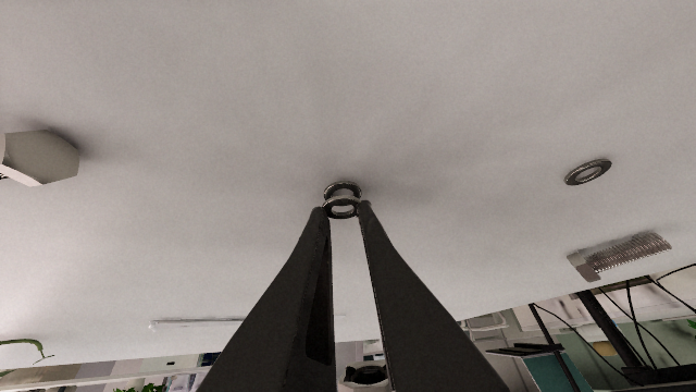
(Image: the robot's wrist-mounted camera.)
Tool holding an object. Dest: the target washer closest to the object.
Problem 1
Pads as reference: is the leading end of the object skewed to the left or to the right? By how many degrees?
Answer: Hard to tell from this view: probably between 11° left and 51° right. A closer look or another angle would help.
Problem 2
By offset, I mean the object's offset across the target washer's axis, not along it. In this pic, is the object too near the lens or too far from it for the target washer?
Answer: Too near
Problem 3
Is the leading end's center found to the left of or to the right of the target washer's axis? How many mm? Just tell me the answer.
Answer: 0.8 mm left
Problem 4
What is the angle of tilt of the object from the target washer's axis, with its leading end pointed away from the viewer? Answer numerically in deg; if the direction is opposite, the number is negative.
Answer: -3
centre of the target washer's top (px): [343, 195]
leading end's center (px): [342, 206]
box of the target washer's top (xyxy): [323, 183, 362, 206]
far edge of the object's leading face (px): [343, 216]
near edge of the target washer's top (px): [341, 183]
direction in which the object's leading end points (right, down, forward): [-0.09, -0.83, 0.56]
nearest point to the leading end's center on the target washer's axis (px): [344, 208]
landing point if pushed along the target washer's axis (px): [341, 193]
